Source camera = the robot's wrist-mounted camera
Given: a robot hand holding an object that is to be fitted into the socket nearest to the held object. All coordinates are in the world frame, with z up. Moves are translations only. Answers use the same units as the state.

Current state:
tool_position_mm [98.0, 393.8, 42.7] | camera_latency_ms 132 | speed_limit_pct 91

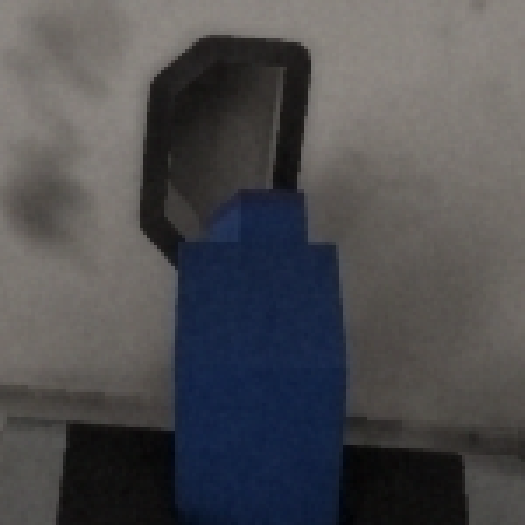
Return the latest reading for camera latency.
132 ms

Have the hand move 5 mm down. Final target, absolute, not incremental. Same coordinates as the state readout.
[98.0, 393.8, 37.7]
